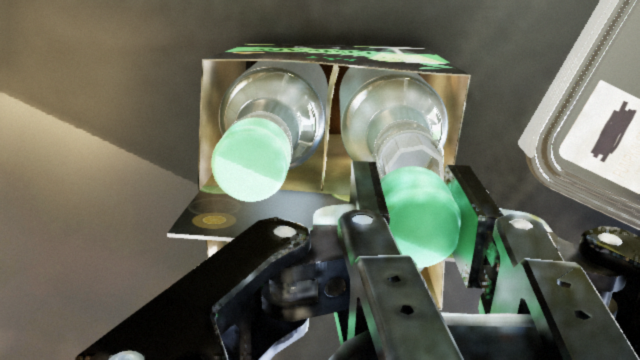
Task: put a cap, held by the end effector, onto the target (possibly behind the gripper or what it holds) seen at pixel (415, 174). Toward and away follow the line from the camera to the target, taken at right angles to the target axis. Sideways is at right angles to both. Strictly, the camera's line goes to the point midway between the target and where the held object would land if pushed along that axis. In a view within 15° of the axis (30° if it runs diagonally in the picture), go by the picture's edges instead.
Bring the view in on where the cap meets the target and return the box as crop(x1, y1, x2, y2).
crop(320, 140, 470, 290)
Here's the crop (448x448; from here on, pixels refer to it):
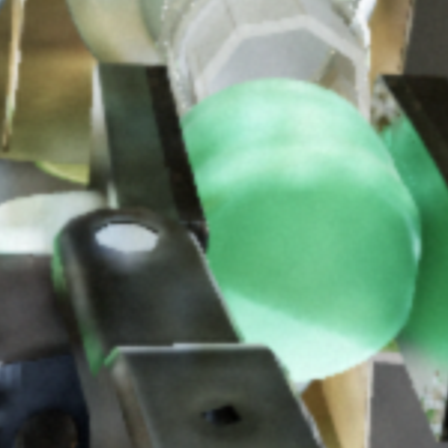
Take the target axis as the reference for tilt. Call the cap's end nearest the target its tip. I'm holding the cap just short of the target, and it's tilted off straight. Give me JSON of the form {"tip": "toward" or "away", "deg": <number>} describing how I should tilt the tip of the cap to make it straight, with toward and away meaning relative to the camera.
{"tip": "away", "deg": 6}
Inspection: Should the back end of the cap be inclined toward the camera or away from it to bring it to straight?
The back end should be inclined 6° toward the camera.
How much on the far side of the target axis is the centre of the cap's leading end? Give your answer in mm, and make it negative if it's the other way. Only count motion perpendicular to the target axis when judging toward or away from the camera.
3.5
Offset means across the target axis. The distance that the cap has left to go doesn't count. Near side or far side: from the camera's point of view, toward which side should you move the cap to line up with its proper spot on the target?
Near side
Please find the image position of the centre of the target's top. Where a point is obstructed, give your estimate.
(284, 101)
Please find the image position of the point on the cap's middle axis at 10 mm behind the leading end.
(282, 233)
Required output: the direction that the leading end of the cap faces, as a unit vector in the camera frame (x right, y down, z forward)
[-0.02, -0.42, 0.91]
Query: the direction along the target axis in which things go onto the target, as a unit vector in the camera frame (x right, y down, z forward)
[0.03, -0.32, 0.95]
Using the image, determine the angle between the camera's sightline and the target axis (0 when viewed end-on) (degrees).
20
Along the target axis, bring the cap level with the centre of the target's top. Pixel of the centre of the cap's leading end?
(251, 146)
